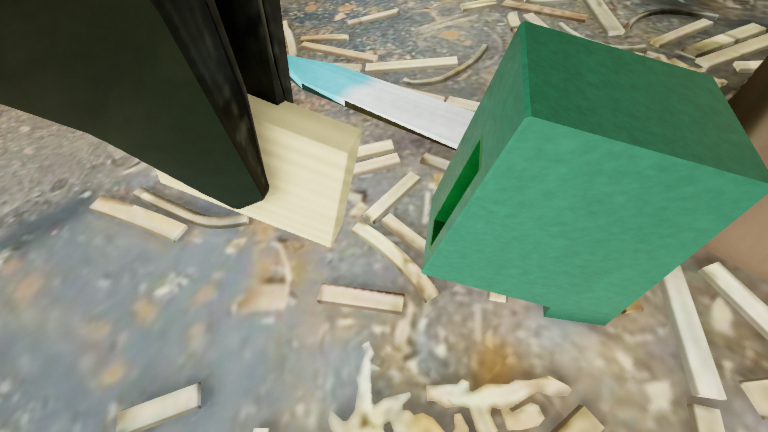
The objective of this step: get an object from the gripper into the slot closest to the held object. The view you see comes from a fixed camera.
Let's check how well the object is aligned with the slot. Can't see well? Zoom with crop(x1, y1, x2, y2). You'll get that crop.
crop(220, 30, 550, 360)
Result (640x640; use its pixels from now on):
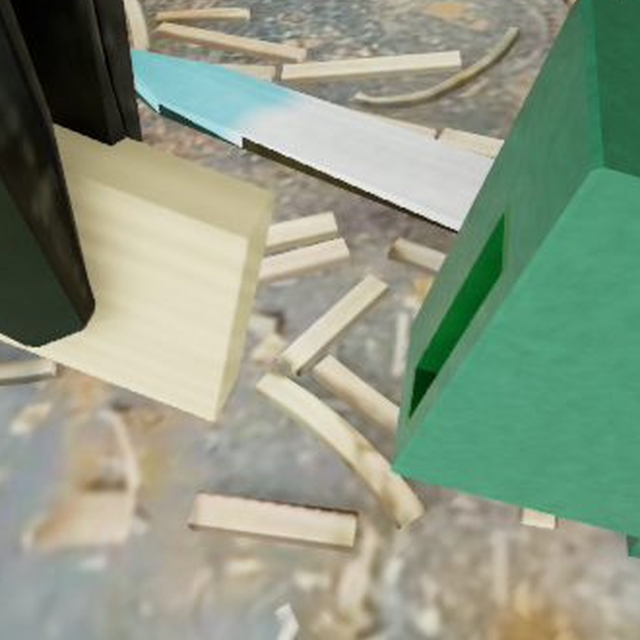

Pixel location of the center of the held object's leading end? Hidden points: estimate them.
[242, 321]

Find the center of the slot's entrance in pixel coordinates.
[450, 328]

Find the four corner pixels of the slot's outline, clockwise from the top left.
[505, 210], [501, 272], [408, 419], [416, 366]

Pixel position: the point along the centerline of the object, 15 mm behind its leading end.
[115, 273]

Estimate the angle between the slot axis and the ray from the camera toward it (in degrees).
78°

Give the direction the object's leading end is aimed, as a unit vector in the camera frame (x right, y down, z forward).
[0.93, 0.36, -0.01]

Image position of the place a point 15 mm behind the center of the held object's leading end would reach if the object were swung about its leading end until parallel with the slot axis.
[108, 286]

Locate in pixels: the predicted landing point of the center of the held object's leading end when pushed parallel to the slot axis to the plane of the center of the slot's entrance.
[447, 376]

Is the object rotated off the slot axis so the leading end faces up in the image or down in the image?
down

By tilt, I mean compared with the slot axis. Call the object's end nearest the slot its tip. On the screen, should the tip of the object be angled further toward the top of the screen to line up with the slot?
Yes

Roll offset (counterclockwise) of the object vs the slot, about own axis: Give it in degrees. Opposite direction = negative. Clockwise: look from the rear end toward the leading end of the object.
6

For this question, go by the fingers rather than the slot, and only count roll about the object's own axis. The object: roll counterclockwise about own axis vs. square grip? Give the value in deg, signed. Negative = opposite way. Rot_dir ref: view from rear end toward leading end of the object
7

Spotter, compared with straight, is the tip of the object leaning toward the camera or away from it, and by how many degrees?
Toward the camera, 3°

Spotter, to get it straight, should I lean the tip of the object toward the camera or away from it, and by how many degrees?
Away from the camera, 3°

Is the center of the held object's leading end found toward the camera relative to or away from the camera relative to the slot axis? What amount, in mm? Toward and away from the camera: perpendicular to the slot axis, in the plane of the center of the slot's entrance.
toward, 5 mm

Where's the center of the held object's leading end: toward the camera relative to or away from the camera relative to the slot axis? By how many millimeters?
toward, 5 mm

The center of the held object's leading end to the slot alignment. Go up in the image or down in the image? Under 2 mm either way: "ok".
up

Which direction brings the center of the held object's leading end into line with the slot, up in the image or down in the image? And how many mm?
up, 5 mm
